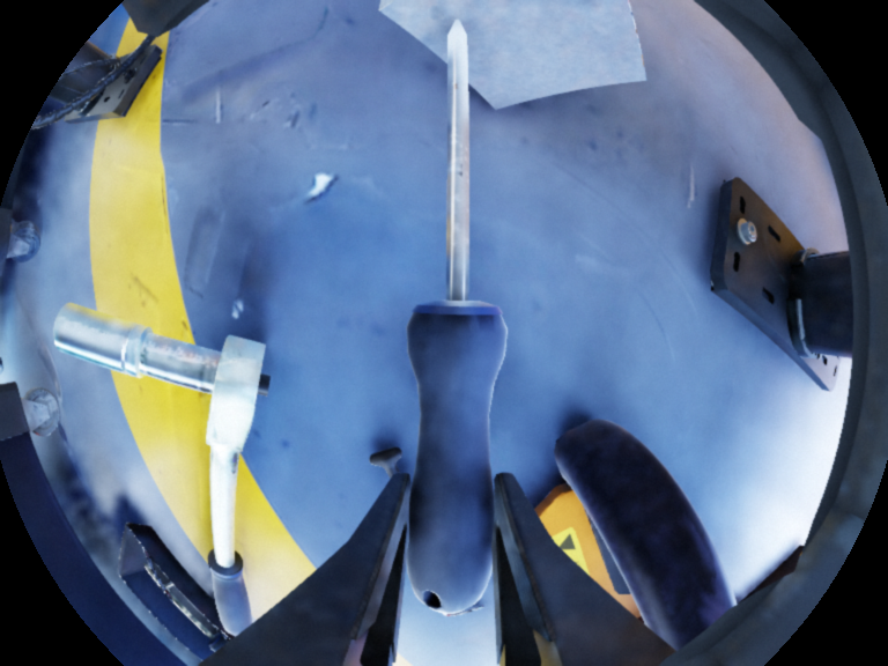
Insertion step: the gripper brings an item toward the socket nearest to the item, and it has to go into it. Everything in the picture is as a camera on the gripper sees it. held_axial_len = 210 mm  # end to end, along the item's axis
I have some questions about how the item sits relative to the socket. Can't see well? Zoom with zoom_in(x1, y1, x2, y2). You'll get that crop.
zoom_in(390, 0, 510, 120)
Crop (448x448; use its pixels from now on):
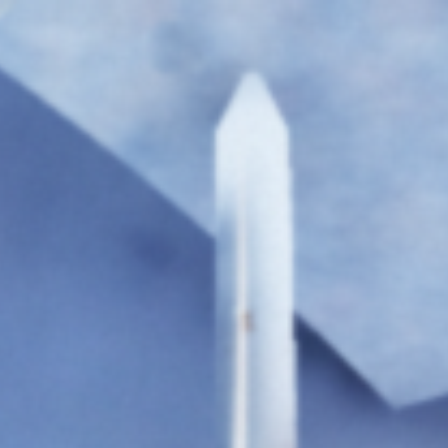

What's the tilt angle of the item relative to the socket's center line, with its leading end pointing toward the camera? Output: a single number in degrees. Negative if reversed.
4

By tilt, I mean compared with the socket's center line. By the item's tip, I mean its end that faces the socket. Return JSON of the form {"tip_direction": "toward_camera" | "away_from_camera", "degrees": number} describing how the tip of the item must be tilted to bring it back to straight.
{"tip_direction": "away_from_camera", "degrees": 4}

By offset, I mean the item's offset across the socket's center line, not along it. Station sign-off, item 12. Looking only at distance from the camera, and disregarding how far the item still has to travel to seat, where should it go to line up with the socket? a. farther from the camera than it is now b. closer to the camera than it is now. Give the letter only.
b

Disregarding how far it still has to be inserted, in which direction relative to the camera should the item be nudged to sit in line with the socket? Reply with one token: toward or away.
toward

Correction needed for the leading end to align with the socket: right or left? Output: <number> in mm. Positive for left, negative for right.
6

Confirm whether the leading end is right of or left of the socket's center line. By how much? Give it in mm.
right, 6 mm

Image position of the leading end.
(251, 77)

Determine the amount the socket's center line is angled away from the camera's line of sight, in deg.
36°

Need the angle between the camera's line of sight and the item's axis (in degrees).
41°

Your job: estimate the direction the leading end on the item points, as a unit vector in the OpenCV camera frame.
[0.01, -0.99, -0.13]

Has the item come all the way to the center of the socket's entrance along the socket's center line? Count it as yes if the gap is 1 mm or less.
yes

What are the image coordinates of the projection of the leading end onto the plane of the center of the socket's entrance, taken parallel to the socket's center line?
(251, 75)

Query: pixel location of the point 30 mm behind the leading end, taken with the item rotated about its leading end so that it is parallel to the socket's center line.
(254, 294)
